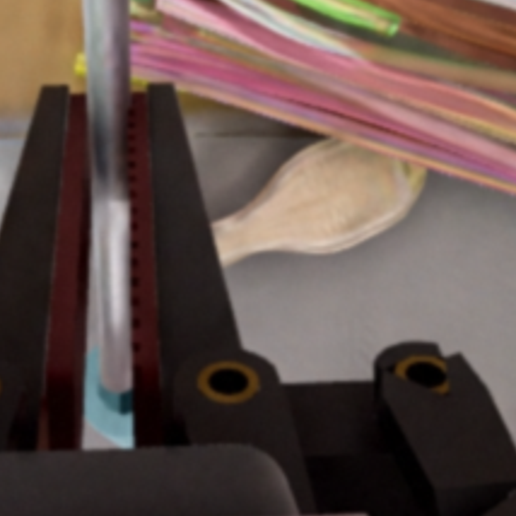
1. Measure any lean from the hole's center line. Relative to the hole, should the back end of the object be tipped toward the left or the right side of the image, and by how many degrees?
Toward the left side, 8 degrees
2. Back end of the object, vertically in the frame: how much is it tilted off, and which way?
22°, up
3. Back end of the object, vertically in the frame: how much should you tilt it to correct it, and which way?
22°, down
